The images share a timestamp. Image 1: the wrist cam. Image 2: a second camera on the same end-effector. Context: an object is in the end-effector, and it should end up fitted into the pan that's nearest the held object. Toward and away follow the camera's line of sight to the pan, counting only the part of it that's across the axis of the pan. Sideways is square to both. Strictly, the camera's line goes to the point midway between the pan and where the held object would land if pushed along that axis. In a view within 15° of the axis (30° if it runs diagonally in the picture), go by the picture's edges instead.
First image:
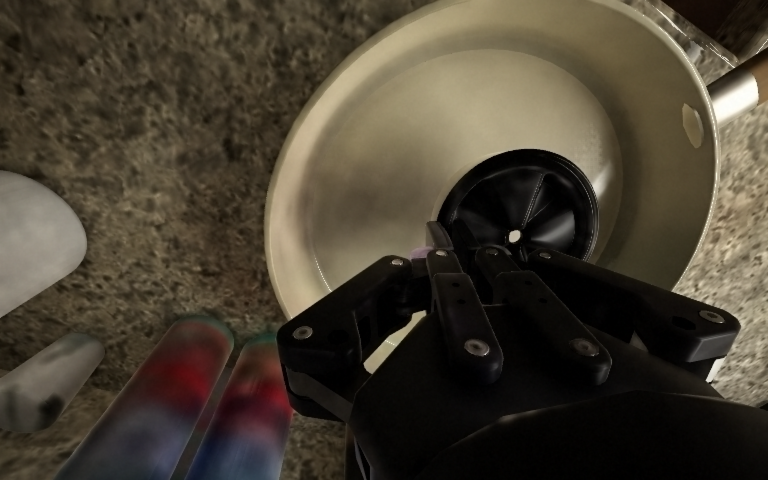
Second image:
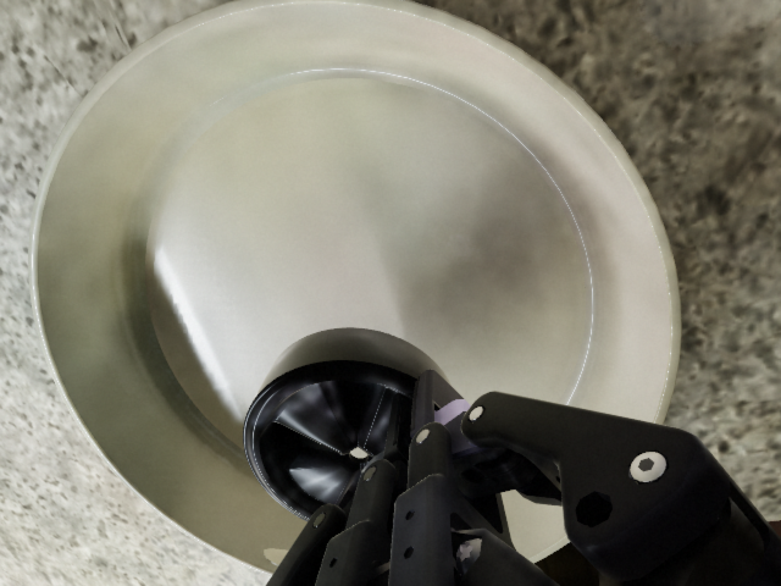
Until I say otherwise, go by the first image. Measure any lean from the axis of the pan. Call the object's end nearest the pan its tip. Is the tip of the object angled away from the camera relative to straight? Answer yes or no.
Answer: yes
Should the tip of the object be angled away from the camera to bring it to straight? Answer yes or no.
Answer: no
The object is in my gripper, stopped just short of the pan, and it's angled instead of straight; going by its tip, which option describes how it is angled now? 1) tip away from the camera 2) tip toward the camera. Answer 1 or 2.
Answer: 1
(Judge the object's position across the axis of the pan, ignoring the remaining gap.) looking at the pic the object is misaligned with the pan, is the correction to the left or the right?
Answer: to the left
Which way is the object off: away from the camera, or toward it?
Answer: toward
